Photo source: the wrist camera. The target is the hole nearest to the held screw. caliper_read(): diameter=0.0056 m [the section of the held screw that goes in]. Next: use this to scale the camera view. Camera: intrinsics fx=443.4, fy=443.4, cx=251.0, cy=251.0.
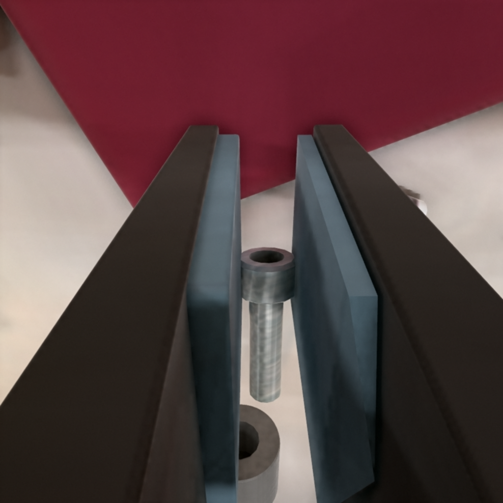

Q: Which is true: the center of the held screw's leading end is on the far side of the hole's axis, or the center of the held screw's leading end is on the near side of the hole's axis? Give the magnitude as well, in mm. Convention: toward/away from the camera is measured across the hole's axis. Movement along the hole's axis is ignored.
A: 0 mm
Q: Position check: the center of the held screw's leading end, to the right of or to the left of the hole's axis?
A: right
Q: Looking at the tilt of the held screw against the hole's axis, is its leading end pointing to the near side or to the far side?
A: near side
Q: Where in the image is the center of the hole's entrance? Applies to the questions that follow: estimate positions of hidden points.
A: (238,439)
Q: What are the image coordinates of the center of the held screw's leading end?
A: (265,393)
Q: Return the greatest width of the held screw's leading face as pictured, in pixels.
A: 31 px
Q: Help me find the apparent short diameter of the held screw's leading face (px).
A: 20 px
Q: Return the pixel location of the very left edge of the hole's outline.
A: (217,439)
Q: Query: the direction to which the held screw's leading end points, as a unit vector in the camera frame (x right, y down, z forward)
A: [0.00, 0.94, 0.35]
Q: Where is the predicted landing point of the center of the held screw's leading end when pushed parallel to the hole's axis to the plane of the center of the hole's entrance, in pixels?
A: (264,440)
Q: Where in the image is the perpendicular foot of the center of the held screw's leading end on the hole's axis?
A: (236,392)
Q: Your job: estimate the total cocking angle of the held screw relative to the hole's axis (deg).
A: 14.8°
